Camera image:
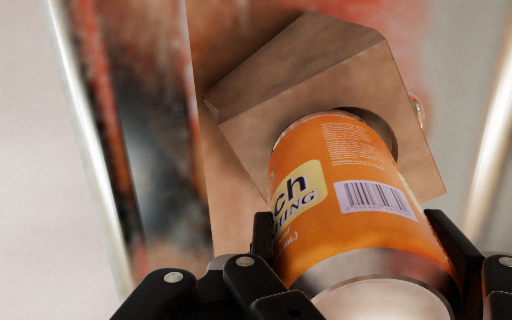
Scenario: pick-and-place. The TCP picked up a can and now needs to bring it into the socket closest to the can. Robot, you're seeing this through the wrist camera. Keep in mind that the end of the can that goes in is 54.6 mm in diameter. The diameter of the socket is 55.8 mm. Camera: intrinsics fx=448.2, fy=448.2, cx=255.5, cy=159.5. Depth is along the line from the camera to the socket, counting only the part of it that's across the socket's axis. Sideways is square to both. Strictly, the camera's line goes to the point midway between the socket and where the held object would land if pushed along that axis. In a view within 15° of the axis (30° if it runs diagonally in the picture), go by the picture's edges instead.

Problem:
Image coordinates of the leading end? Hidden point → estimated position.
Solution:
[325, 160]
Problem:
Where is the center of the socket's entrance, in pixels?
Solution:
[341, 159]
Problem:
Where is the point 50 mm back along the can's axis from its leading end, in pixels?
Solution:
[342, 222]
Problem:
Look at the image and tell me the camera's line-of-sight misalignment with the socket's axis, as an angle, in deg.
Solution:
31°
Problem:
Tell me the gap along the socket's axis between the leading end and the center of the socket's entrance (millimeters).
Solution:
5.3 mm
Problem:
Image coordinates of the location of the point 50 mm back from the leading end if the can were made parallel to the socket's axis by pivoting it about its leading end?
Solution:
[345, 223]
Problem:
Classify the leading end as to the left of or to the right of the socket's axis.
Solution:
left
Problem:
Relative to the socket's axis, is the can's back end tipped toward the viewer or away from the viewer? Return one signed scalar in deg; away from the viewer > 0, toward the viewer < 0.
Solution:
-1
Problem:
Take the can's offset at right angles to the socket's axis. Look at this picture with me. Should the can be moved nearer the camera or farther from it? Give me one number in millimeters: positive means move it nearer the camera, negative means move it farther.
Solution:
-5.6 mm
